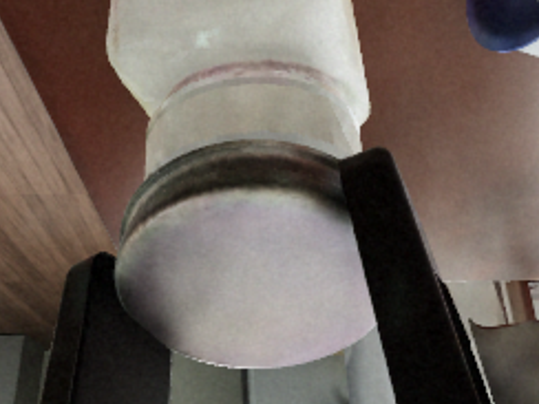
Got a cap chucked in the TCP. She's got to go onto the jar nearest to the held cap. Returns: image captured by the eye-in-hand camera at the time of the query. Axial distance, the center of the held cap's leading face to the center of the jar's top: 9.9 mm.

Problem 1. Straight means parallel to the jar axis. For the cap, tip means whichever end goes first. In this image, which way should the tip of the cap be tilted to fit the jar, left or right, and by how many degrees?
Left, 2 degrees
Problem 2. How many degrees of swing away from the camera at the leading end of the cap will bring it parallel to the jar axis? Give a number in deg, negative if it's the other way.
-20
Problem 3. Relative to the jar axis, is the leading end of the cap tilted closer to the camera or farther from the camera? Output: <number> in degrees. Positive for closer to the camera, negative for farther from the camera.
-20
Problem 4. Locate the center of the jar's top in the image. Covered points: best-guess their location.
[254, 196]
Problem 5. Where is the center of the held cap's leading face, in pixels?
[254, 247]
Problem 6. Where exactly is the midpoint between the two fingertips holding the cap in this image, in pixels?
[237, 230]
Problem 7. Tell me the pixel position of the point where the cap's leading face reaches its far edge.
[256, 324]
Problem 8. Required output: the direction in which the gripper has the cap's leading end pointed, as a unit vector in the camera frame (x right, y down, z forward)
[0.03, -0.70, 0.71]
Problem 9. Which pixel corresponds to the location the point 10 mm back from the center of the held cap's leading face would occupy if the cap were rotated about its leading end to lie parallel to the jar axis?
[257, 305]
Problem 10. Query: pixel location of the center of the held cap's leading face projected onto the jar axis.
[256, 248]
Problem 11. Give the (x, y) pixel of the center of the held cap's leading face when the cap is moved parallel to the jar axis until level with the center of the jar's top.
[252, 196]
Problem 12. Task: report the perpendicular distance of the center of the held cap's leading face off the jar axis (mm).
0.4 mm
